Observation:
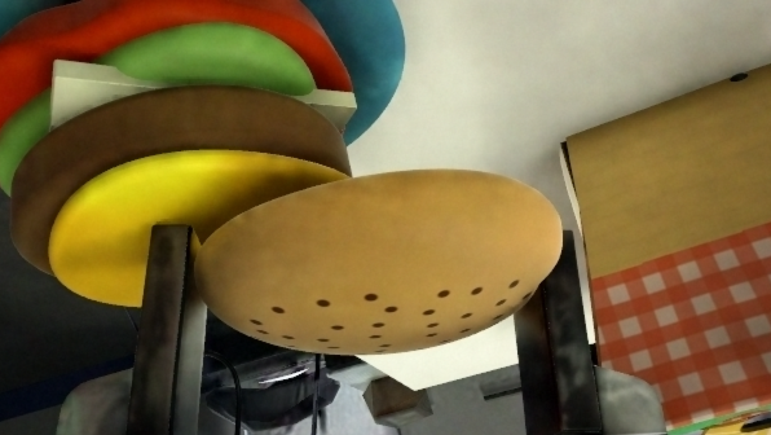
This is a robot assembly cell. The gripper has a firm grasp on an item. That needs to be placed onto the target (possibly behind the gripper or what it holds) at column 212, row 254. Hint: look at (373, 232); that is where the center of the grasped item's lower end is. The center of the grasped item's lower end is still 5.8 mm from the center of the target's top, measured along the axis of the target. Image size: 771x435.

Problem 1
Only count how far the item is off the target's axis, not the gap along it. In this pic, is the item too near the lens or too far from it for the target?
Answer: Too near
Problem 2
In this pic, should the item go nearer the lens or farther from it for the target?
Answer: Farther
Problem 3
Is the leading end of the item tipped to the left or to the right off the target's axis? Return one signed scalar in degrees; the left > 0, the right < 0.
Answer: -5.8
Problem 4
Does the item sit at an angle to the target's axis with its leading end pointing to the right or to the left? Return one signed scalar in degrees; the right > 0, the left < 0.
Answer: +5.8
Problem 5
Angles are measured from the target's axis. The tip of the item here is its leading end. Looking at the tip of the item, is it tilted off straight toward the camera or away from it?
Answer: Toward
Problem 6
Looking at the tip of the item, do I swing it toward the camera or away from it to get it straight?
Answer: Away
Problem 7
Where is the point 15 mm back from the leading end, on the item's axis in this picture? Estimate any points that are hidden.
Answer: (383, 307)
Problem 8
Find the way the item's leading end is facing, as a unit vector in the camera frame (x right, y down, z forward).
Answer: [-0.12, -0.93, 0.35]
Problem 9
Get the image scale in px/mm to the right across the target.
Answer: 5.0
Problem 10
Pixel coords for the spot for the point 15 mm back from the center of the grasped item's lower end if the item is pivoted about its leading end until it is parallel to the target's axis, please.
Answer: (391, 305)
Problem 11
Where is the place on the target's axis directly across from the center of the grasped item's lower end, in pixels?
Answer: (216, 280)
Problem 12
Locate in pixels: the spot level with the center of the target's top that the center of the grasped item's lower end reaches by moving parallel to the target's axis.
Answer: (367, 205)
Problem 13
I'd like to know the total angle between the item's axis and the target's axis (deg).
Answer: 6.0°
